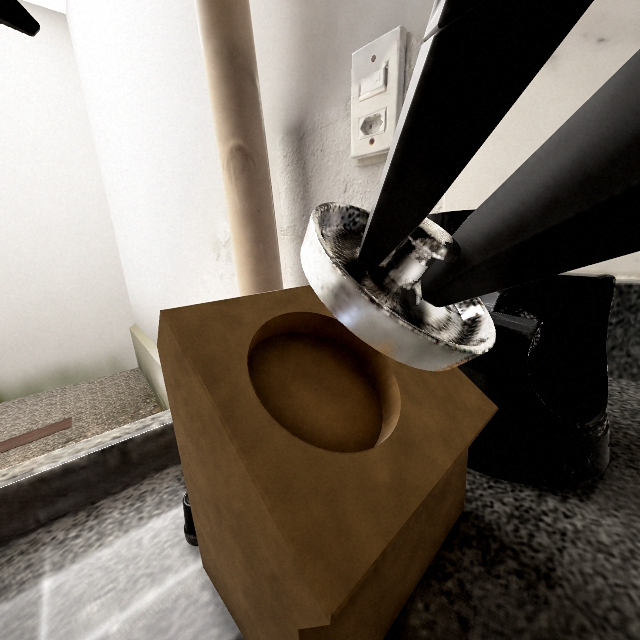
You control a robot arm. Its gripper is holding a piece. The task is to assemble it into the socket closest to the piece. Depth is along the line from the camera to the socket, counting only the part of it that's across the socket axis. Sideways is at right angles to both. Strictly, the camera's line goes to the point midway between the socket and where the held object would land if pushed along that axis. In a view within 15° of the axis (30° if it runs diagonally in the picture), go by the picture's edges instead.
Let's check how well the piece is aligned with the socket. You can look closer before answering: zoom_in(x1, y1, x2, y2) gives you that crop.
zoom_in(160, 270, 500, 610)
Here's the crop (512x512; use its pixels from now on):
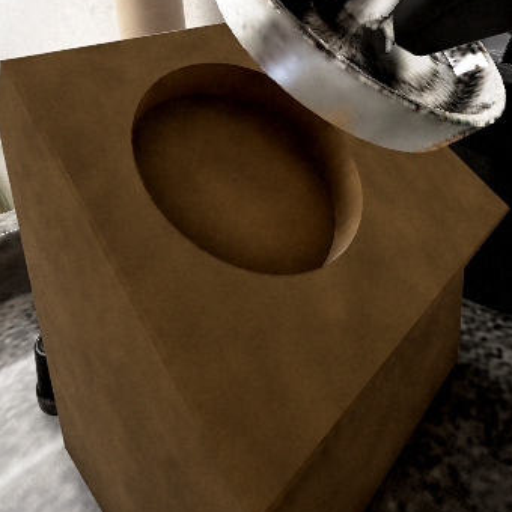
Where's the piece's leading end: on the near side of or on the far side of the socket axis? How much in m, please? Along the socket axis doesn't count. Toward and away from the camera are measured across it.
0.000 m
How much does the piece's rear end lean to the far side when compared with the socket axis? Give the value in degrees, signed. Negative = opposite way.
3
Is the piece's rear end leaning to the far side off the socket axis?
Yes
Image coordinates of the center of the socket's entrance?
x=254, y=150
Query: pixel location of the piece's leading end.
x=339, y=34
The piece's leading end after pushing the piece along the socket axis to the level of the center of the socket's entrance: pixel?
x=256, y=151
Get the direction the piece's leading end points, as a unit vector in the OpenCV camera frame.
[-0.47, 0.66, 0.58]
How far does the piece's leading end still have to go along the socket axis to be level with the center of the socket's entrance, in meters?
0.030 m
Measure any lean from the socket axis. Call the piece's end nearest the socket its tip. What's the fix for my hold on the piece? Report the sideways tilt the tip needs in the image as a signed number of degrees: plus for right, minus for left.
4°
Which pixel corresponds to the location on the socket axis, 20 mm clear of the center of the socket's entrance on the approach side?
x=305, y=78
